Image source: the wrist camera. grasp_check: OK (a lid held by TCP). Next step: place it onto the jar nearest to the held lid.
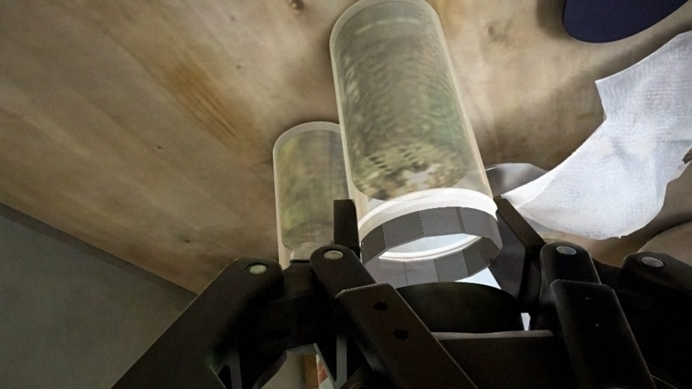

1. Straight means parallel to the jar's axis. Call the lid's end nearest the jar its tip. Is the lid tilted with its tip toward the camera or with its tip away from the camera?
It's tilted 5° with its tip away from the camera.
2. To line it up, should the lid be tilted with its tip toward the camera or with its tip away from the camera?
Tilt it 5° with its tip toward the camera.
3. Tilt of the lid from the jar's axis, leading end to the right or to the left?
Right
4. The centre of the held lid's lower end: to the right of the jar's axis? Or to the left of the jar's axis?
Left
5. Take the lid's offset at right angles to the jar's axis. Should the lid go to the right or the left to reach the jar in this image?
The right
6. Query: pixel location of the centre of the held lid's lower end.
(431, 317)
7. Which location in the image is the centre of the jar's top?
(432, 264)
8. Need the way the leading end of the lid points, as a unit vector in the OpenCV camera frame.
[-0.03, -0.82, 0.57]
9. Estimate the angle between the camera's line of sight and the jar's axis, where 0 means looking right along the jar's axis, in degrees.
69
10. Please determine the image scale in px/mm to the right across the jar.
3.2
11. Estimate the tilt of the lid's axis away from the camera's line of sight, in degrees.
69
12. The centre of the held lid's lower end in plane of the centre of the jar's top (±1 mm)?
No
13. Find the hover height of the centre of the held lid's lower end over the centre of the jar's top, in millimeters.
17
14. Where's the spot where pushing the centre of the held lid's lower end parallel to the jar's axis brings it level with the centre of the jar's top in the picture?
(420, 266)
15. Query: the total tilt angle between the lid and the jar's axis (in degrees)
7
